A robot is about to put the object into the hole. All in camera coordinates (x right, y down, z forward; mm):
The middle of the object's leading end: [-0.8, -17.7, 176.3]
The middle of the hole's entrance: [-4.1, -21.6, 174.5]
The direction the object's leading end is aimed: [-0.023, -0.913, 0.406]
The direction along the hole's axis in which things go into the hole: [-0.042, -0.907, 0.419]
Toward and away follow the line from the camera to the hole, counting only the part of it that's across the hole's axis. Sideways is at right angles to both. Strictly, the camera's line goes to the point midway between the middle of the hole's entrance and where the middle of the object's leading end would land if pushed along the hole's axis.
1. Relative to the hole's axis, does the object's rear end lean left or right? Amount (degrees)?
left, 1 degree

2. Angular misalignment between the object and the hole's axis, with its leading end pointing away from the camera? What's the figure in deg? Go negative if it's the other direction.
-1

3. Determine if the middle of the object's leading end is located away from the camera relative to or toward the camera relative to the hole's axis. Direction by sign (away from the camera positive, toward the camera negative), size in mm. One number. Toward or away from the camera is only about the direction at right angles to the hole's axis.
3

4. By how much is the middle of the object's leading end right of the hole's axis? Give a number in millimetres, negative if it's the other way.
3
